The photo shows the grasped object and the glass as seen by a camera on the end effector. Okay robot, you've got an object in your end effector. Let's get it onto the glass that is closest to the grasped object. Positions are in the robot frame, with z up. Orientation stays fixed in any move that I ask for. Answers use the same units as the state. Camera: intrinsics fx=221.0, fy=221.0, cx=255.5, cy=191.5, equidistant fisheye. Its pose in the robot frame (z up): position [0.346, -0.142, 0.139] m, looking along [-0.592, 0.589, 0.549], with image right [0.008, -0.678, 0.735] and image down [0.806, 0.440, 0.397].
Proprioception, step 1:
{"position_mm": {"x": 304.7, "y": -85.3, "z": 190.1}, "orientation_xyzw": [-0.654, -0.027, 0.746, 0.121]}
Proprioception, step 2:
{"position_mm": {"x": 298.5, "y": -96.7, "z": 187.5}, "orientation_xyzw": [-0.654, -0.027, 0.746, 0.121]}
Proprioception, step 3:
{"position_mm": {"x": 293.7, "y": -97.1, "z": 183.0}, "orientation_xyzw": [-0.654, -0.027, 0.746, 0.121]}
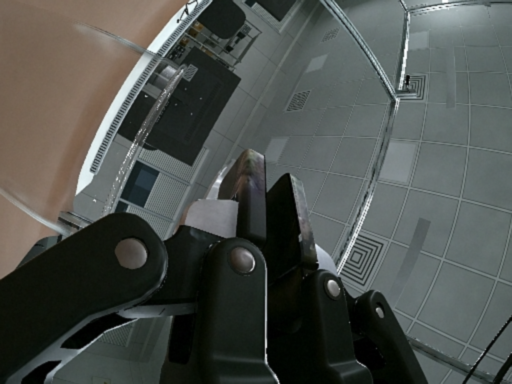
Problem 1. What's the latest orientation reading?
[-0.654, -0.027, 0.746, 0.121]

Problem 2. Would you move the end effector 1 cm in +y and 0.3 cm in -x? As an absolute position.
{"x": 290.7, "y": -87.1, "z": 183.0}
